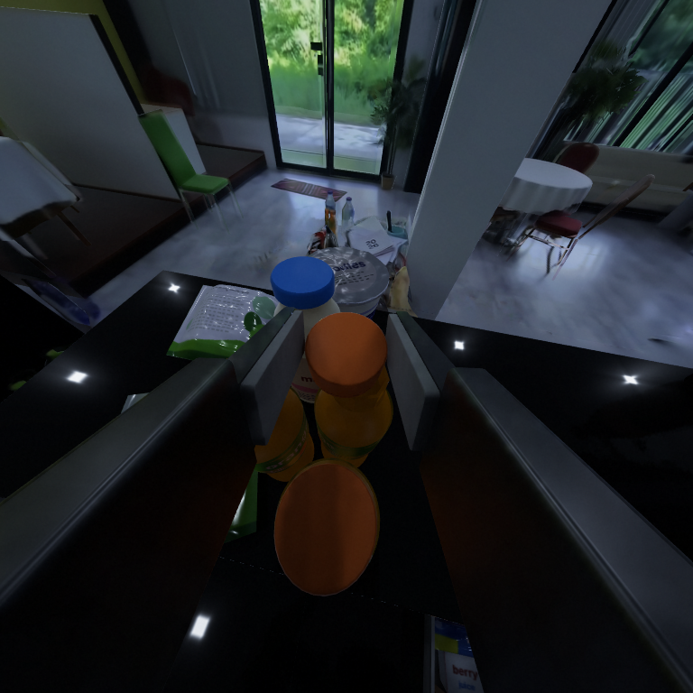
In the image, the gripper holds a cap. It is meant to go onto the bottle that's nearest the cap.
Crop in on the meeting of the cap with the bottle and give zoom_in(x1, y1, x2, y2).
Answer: zoom_in(250, 290, 410, 450)
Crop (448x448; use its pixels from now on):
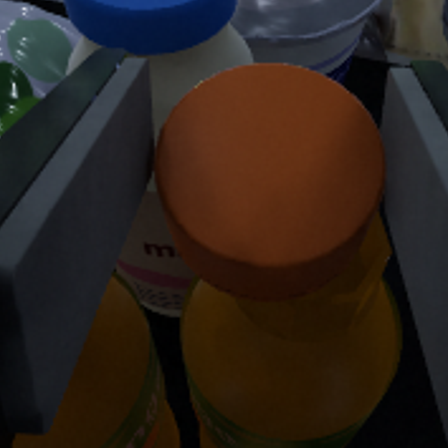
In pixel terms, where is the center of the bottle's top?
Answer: (311, 234)
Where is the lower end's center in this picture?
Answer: (267, 203)
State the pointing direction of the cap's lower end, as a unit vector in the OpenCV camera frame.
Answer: [-0.03, 0.44, 0.90]
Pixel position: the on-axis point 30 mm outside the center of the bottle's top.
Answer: (336, 119)
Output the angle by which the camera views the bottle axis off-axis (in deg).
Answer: 30°
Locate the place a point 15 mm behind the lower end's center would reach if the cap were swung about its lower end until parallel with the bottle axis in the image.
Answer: (273, 147)
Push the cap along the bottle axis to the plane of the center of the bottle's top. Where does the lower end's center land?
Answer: (266, 219)
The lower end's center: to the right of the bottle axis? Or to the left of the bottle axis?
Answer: Left
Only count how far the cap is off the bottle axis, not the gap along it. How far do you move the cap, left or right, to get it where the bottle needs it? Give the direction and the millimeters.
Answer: 7.8 mm right
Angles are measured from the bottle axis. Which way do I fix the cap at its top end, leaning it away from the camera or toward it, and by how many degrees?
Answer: Away from the camera, 10°
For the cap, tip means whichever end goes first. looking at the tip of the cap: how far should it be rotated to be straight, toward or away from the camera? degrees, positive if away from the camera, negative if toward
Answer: -10°
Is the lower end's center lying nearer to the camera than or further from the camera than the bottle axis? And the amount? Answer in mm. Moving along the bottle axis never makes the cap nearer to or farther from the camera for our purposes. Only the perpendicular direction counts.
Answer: Further, 1.4 mm
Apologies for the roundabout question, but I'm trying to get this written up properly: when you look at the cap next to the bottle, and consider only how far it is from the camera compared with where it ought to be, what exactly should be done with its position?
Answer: Move it closer to the camera
